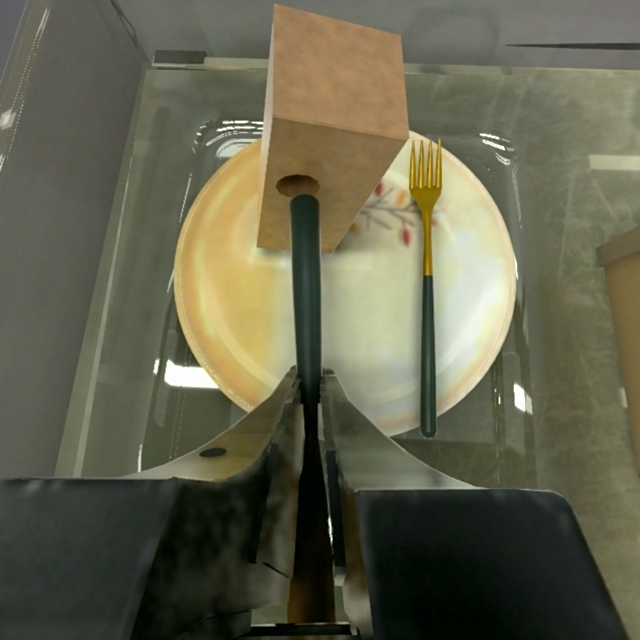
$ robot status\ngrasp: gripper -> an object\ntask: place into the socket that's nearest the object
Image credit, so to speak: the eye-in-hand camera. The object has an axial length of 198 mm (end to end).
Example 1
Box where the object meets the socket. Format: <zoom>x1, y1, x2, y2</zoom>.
<zoom>230, 150, 380, 300</zoom>
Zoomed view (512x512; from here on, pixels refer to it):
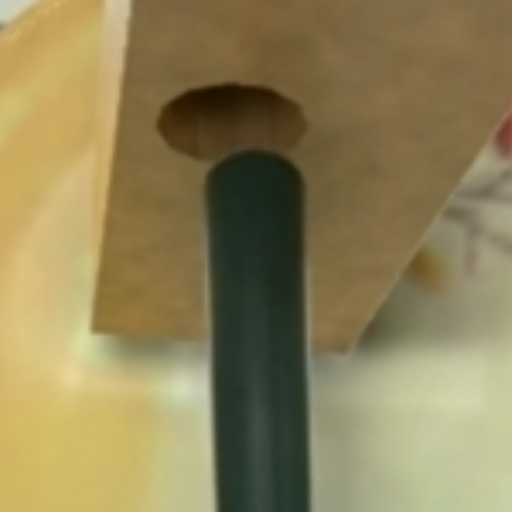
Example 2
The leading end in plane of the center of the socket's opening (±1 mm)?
yes
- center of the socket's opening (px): x=232, y=126
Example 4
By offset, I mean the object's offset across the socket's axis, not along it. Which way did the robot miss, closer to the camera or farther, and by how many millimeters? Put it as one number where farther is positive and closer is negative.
+6.1 mm
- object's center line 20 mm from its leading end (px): x=257, y=299
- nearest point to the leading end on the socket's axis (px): x=232, y=132
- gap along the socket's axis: 0.8 mm
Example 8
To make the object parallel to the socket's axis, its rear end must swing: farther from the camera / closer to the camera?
farther
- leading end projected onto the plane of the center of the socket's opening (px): x=253, y=154
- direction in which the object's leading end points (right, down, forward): [-0.04, -0.97, 0.24]
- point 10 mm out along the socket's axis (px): x=232, y=198
